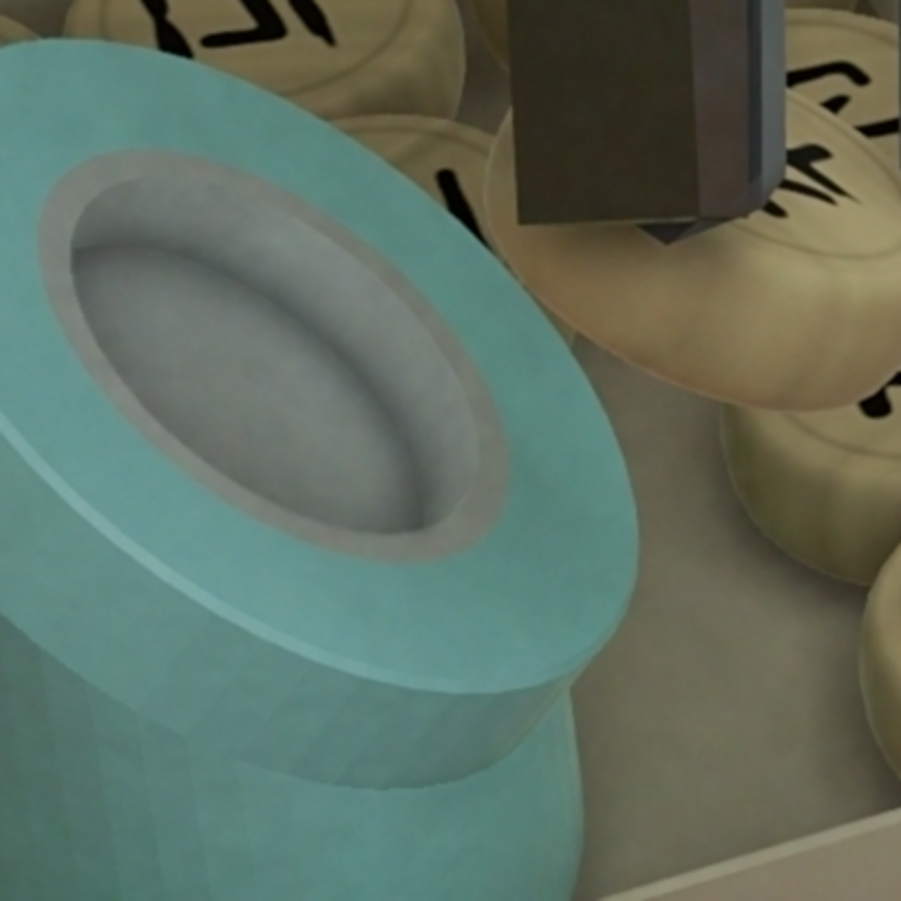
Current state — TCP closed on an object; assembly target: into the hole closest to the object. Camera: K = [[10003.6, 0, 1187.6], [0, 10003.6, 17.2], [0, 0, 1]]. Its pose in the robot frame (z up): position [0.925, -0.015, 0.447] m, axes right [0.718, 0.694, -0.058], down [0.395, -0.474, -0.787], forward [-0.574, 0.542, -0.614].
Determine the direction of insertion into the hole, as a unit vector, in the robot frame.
[-0.40, -0.47, -0.78]
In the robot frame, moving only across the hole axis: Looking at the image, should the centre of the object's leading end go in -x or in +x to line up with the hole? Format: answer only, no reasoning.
-x
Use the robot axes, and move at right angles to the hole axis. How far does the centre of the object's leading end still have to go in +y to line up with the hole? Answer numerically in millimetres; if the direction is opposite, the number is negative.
4.5
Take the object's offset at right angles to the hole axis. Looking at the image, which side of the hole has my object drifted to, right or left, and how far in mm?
Right, 17.4 mm
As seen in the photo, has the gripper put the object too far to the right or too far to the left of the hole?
It has put it too far to the right.
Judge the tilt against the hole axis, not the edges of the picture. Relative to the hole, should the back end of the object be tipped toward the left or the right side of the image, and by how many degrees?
Toward the right side, 11 degrees
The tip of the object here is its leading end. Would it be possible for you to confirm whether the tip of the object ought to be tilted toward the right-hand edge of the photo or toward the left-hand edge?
It ought to be tilted toward the left-hand edge.
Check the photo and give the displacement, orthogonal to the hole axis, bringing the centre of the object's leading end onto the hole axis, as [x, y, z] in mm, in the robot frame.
[-18.7, 4.5, 6.9]
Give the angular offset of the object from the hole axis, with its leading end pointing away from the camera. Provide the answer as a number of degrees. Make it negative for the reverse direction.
-6
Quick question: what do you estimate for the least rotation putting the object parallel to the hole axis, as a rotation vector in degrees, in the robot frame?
[0, 11, -7]
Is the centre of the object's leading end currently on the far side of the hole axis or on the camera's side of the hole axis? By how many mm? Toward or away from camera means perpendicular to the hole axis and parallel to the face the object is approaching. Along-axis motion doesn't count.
10.8 mm to the camera's side
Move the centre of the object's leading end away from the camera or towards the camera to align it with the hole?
Away
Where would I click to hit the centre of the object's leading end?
(675, 300)
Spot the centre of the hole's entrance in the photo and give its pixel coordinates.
(276, 353)
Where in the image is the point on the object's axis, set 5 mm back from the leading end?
(709, 233)
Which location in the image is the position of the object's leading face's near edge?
(616, 370)
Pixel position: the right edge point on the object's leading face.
(869, 405)
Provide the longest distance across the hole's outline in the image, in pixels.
478
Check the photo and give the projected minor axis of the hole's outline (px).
252
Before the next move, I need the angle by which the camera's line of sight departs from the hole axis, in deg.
58
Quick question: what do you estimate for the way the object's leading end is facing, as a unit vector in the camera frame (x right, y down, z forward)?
[-0.43, 0.83, 0.35]
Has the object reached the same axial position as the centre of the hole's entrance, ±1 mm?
No
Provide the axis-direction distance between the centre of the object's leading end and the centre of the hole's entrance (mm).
27.7
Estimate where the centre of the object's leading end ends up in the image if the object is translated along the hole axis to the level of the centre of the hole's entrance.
(433, 596)
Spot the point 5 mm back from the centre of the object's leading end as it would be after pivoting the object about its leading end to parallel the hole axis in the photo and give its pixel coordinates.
(720, 245)
